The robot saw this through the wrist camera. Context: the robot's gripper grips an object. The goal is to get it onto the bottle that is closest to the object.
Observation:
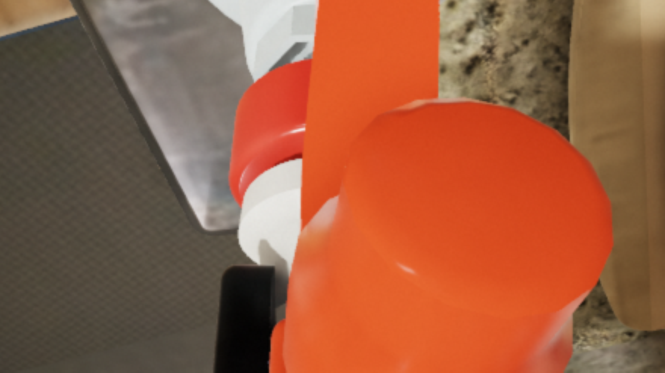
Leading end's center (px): [329, 124]
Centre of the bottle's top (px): [328, 95]
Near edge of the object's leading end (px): [329, 57]
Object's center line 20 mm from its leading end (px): [329, 217]
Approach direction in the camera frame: [-0.07, -0.57, 0.82]
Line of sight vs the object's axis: 48°
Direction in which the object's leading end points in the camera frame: [-0.06, -0.73, 0.69]
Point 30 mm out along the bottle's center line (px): [328, 207]
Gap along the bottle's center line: 5.2 mm
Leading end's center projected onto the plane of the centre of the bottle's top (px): [329, 107]
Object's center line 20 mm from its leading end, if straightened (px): [330, 200]
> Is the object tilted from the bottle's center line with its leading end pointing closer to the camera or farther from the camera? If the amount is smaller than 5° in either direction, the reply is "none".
Closer
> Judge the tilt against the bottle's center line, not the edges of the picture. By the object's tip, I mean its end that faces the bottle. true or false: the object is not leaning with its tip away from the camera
true
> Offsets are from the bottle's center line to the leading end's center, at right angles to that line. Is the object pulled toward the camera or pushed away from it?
pushed
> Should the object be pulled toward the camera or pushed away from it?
pulled
